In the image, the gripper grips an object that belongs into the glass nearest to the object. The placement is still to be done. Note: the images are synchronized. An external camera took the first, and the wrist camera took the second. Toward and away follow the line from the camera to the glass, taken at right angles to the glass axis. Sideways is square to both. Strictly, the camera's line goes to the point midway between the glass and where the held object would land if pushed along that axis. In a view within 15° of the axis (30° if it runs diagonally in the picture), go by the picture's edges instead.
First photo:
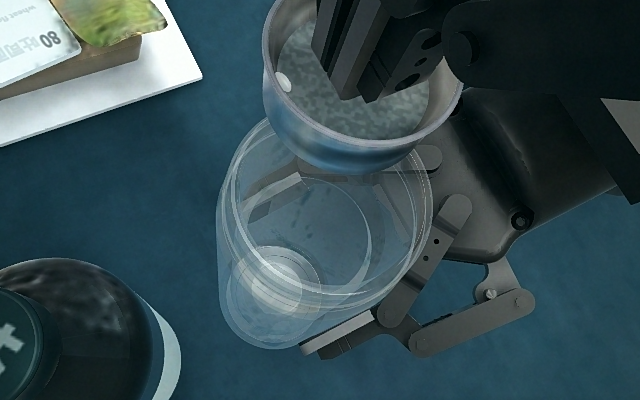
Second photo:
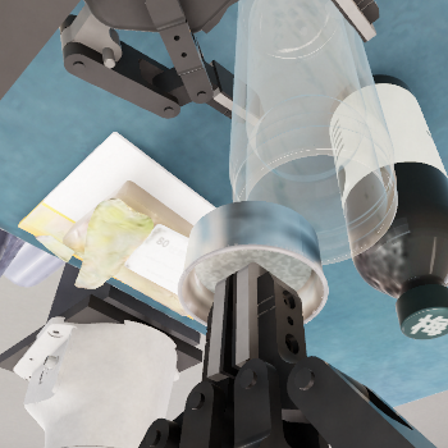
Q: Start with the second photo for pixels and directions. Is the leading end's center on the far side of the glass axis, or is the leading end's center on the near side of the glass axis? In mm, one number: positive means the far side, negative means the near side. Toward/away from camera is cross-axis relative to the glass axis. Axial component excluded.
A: 2

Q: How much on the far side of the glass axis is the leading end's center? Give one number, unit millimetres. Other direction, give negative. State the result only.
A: 2

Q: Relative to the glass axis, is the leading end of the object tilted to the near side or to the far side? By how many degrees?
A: 0.0°
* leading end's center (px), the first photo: [346, 97]
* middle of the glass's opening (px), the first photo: [333, 192]
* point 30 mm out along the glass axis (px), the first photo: [358, 149]
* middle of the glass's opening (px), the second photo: [315, 215]
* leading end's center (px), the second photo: [253, 248]
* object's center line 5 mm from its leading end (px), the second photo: [253, 259]
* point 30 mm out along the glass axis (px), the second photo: [323, 277]
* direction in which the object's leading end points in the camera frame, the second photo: [-0.03, -0.79, 0.61]
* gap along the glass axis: 13 mm
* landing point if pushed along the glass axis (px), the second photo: [253, 223]
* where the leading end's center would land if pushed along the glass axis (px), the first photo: [337, 119]

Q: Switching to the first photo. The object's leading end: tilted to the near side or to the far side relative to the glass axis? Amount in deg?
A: near side, 0.4°
